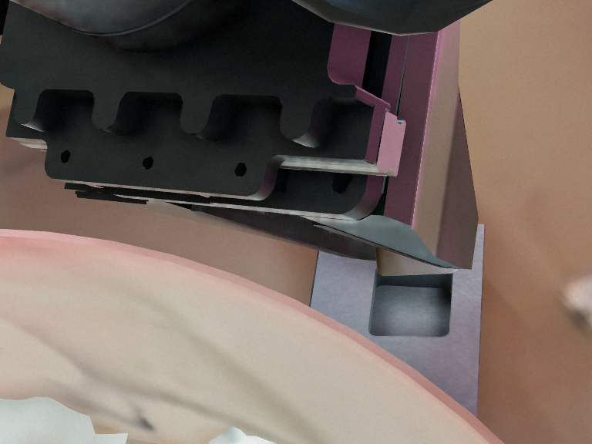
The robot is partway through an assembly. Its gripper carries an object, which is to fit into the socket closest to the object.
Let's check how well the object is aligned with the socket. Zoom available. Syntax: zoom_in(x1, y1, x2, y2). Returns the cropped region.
zoom_in(300, 180, 510, 390)
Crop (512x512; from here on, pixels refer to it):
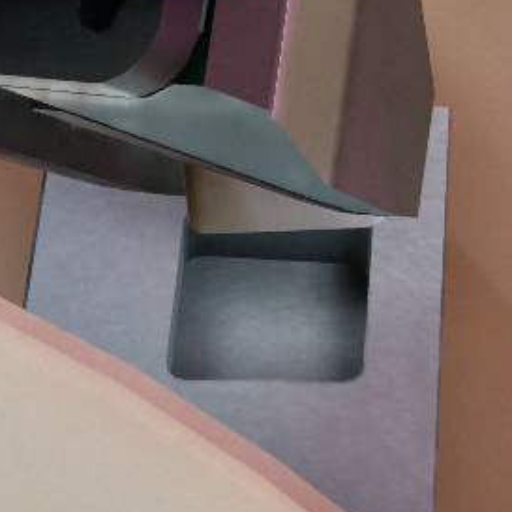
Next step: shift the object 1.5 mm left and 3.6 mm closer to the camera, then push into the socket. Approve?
Not yet. Tilt the object's back end 4° right, pivoting on its lower end. Then make that move, and slide it straight in.
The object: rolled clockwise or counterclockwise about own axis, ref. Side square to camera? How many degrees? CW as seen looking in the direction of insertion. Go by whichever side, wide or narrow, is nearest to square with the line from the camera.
clockwise, 6°
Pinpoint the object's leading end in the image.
(292, 148)
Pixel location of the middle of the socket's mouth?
(271, 294)
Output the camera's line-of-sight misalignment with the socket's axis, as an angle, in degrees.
37°
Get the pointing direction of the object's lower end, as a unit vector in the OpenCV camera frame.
[0.12, 0.66, 0.74]
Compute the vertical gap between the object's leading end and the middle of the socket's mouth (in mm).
19.6 mm
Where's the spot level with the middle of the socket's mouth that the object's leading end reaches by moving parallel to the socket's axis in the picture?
(286, 267)
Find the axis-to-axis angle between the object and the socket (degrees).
4°
